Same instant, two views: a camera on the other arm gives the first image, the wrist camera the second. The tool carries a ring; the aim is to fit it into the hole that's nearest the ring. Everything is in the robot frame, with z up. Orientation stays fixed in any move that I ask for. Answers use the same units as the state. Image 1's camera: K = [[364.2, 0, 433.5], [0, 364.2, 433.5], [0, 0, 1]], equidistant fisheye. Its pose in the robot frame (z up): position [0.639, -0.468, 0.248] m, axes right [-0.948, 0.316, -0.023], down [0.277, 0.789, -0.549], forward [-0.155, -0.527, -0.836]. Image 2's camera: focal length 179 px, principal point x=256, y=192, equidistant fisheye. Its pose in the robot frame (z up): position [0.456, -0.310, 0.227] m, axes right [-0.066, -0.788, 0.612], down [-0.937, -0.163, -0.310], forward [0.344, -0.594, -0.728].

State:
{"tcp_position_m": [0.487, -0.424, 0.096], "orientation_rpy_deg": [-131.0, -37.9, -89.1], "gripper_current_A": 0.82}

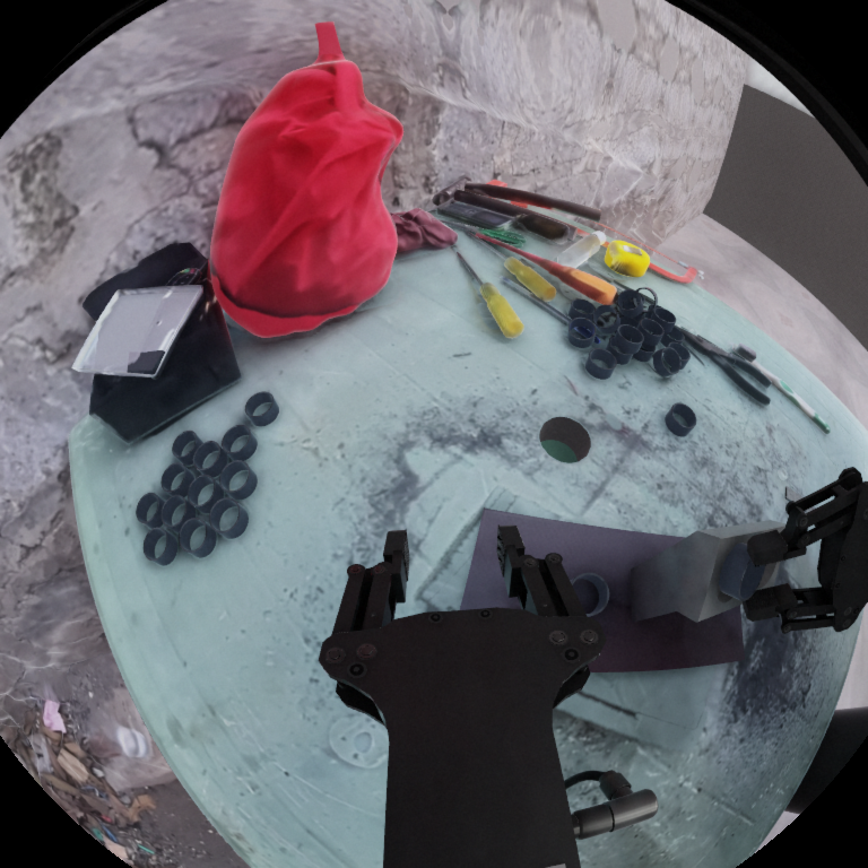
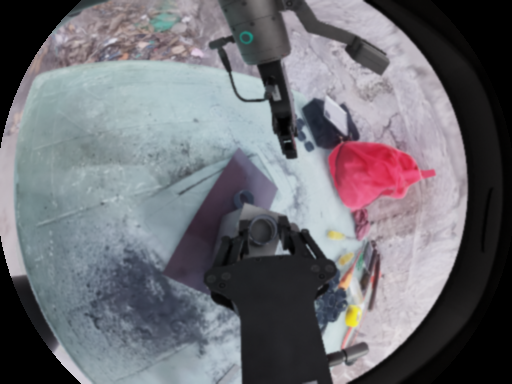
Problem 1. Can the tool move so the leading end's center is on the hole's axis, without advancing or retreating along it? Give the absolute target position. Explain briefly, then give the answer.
Now at [0.487, -0.424, 0.096]
Move by [-0.001, 0.005, -0.004]
x: 0.487 - 0.001 = 0.486
y: -0.424 + 0.005 = -0.419
z: 0.096 - 0.004 = 0.092
So: [0.486, -0.419, 0.092]
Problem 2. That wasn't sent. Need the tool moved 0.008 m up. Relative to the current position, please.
[0.000, 0.000, 0.008]
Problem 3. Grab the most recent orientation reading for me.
[-131.0, -37.9, -89.1]
